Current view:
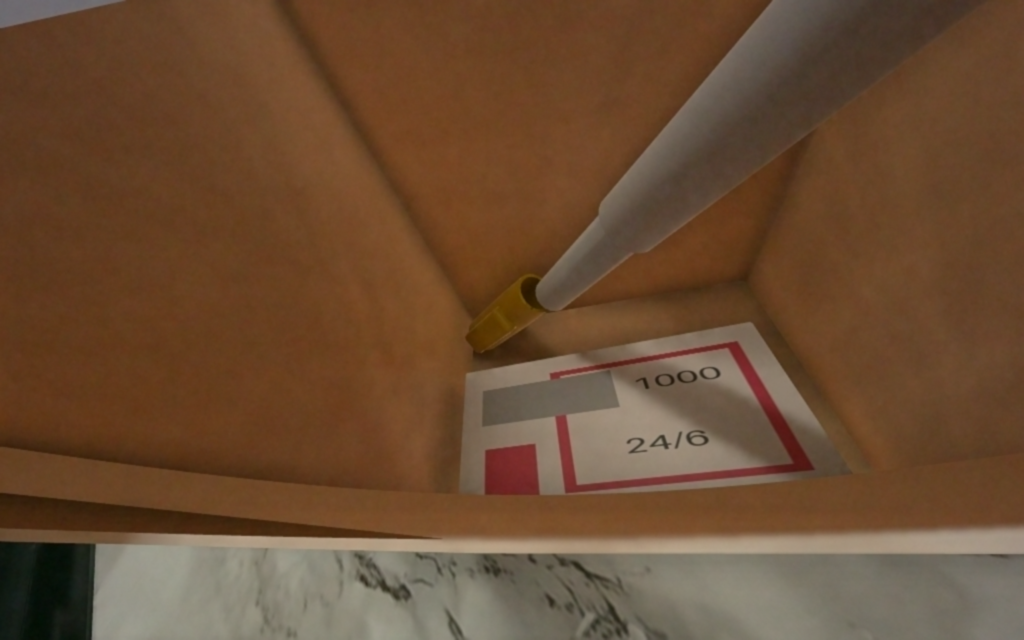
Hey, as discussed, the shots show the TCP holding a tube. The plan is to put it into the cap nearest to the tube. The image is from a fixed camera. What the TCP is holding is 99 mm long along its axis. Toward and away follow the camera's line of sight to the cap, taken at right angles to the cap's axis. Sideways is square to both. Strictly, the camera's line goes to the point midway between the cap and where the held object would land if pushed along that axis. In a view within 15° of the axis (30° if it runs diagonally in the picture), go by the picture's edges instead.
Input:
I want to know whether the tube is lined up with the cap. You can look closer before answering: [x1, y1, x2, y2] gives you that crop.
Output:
[460, 160, 720, 420]
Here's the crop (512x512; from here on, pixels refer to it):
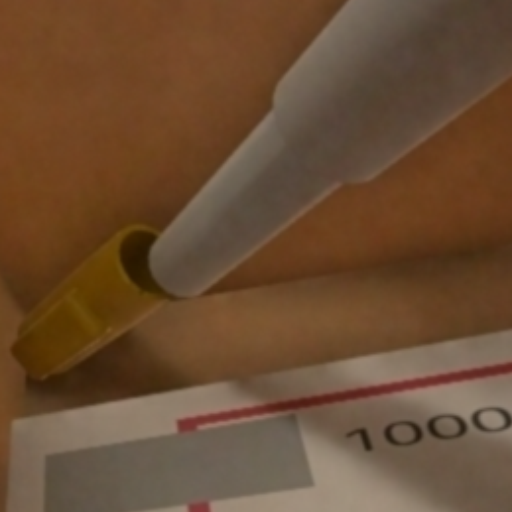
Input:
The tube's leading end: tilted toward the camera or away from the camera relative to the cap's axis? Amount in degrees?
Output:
away, 13 degrees
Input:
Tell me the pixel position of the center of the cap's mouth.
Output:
(149, 261)
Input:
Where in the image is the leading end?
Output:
(181, 264)
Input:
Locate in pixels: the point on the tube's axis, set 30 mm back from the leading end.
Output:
(373, 86)
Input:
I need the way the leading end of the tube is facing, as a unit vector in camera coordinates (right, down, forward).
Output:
[-0.29, 0.31, 0.91]
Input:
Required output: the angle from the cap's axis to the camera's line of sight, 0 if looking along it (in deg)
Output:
44 degrees
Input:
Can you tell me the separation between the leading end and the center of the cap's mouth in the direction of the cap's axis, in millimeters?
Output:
4.9 mm
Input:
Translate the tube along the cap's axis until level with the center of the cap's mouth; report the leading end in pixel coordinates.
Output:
(156, 283)
